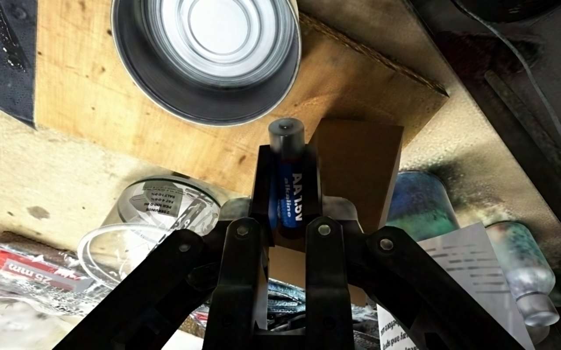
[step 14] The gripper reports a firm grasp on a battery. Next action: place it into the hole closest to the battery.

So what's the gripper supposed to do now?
Swing the battery's back end 5 degrees to the left and 7 degrees toward the viewer, pivoting on its leading end. Move the battery 1.8 mm toward the viewer. Then guide it straight in.
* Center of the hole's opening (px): (294, 225)
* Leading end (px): (293, 217)
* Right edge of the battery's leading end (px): (307, 215)
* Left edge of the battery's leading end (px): (278, 219)
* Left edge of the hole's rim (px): (277, 228)
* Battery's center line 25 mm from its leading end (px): (289, 175)
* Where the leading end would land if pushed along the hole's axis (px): (293, 222)
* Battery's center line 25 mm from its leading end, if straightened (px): (285, 180)
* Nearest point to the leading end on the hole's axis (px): (293, 220)
